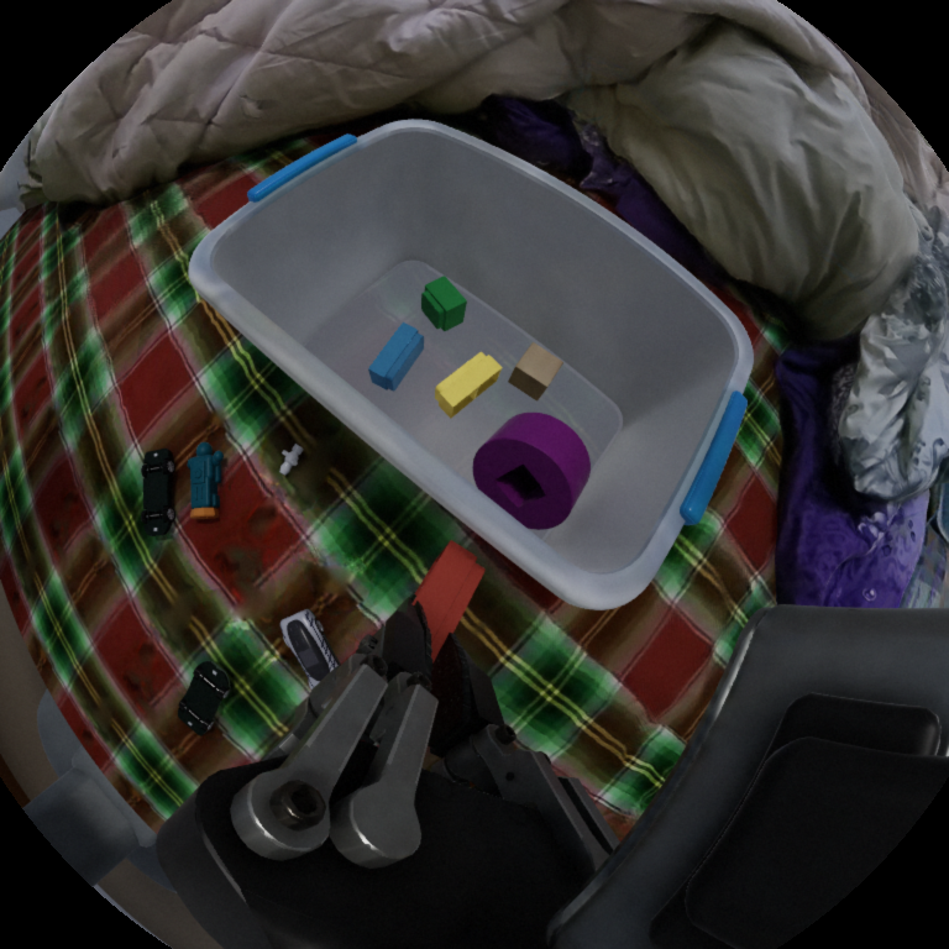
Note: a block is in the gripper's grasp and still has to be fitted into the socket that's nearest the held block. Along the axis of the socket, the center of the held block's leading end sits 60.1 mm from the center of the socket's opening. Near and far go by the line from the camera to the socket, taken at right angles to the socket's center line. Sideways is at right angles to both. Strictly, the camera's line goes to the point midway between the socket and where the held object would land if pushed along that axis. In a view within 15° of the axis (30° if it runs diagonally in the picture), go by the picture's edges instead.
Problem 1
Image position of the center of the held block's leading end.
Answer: (460, 562)
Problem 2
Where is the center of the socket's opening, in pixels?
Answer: (519, 487)
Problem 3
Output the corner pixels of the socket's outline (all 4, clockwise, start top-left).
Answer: (493, 480), (523, 464), (547, 494), (516, 508)
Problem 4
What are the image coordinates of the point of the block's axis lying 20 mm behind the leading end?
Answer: (439, 599)
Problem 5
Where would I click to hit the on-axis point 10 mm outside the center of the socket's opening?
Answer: (511, 498)
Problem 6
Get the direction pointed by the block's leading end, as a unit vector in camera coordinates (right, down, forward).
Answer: [0.40, -0.63, 0.66]
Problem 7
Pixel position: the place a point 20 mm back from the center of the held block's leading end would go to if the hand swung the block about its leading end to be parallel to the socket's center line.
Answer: (434, 595)
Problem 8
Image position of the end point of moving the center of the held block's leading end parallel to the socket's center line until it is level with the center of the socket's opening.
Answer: (523, 483)
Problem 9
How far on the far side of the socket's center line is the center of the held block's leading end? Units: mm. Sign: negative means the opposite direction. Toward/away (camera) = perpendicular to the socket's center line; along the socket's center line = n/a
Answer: -4.0
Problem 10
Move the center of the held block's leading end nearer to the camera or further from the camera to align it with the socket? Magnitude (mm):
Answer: 4.0 mm further
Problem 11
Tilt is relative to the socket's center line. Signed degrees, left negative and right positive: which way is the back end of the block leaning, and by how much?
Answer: +8.1°
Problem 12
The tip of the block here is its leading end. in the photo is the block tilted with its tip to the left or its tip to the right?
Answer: left
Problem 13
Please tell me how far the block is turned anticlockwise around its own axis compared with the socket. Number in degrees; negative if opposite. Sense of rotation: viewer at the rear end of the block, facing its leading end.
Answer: 16.7
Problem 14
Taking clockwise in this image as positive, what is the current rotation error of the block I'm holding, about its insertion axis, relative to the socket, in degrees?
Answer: -16.7°
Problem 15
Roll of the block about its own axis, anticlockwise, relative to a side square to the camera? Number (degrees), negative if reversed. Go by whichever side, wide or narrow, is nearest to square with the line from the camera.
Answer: -6.6
